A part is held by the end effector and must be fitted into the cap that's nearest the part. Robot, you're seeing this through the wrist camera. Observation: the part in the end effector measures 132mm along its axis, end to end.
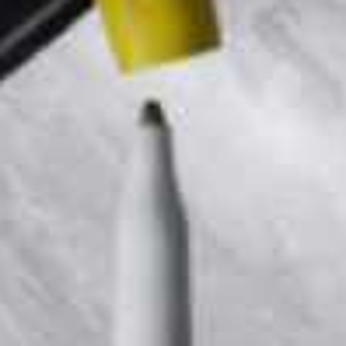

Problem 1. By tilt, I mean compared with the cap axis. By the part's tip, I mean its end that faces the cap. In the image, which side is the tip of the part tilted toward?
Right
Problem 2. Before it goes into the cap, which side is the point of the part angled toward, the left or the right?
It's angled toward the right.
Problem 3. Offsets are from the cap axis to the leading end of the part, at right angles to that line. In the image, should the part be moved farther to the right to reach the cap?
Yes
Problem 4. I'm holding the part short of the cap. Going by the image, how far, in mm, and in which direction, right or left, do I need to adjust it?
3.0 mm, right
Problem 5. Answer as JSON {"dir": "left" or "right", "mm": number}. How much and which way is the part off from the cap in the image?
{"dir": "left", "mm": 3.0}
